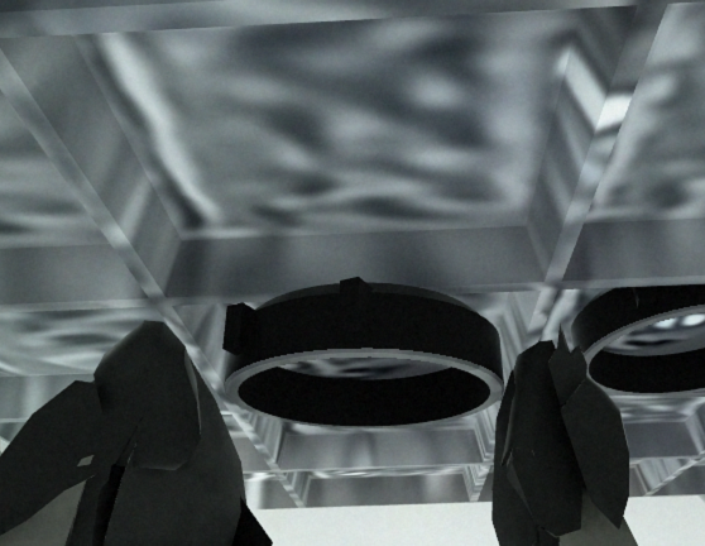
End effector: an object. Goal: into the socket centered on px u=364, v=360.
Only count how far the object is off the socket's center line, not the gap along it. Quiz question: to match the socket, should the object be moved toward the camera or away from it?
Away from it
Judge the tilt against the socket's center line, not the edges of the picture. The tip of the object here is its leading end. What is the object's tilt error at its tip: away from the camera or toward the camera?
The tip is off by 5° toward the camera.
